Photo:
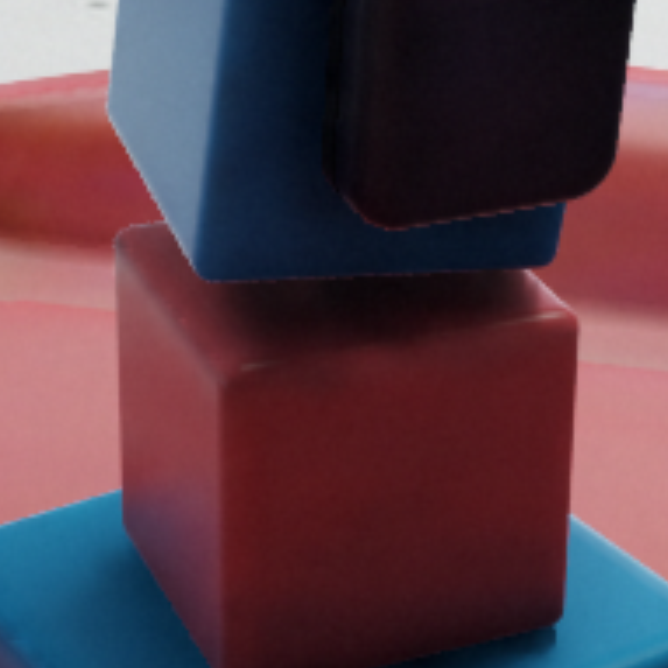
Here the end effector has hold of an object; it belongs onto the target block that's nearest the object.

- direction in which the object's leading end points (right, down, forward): [-0.21, 0.88, 0.42]
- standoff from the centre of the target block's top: 5 mm
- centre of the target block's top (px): (342, 266)

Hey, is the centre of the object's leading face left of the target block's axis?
yes

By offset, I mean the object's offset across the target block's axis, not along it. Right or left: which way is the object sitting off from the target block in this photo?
left

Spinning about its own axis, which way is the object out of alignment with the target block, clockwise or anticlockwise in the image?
It's out clockwise.

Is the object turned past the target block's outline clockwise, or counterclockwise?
clockwise
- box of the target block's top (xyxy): [109, 176, 586, 374]

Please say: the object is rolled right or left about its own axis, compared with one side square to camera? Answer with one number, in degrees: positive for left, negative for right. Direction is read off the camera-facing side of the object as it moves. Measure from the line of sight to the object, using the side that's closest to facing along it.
-22
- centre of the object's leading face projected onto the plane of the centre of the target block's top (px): (325, 245)

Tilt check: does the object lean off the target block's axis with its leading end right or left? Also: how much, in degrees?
7° left

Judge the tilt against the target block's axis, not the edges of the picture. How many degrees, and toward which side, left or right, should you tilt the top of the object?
7 degrees, left

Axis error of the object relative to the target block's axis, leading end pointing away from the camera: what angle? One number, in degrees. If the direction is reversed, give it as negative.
3

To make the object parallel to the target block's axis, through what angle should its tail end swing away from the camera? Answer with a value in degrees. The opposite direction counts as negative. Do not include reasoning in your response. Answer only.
3
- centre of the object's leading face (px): (325, 195)

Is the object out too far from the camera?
Yes

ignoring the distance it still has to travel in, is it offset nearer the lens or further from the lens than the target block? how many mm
further from the lens, 4 mm
